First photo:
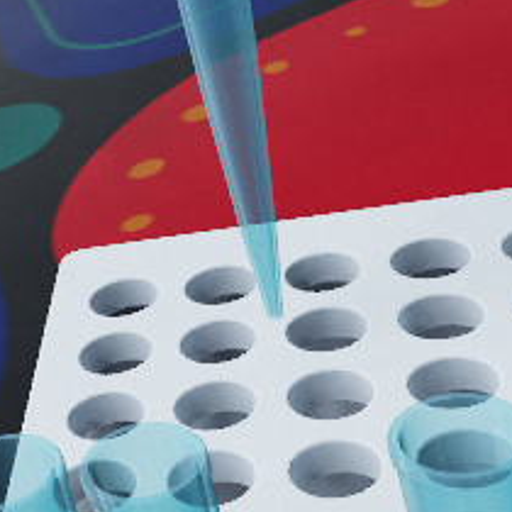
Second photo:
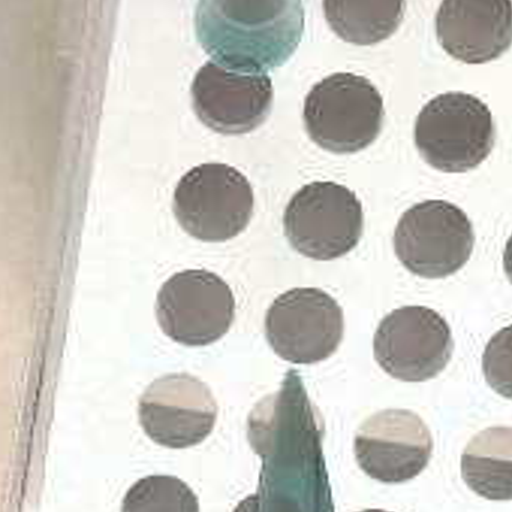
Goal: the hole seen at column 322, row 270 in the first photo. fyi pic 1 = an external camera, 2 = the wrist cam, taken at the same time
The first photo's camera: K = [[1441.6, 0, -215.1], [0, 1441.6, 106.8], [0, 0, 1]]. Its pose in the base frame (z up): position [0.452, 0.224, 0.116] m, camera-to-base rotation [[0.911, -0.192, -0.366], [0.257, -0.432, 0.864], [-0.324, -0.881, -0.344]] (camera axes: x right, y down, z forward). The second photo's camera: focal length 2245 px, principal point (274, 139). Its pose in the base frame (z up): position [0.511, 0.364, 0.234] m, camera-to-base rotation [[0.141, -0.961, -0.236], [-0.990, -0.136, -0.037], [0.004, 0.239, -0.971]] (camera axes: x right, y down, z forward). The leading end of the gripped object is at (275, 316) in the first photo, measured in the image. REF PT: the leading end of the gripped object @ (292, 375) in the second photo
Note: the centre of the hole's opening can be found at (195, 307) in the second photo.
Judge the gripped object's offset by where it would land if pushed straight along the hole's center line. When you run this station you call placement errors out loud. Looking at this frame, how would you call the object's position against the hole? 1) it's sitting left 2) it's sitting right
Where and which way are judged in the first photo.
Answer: 1
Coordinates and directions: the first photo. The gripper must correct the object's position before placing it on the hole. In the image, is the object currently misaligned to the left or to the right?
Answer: To the left
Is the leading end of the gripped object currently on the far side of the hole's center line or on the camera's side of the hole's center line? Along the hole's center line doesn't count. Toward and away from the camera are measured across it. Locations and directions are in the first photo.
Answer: Camera's side
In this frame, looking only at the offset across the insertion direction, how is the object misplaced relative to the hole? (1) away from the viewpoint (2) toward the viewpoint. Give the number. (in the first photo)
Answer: 2
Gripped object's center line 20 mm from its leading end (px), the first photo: (241, 139)
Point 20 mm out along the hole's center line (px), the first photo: (283, 103)
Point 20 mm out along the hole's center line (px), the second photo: (188, 379)
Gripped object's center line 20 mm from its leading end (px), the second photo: (293, 444)
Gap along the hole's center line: 1.8 mm
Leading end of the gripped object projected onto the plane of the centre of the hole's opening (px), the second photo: (292, 368)
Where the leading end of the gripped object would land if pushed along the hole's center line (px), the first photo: (279, 330)
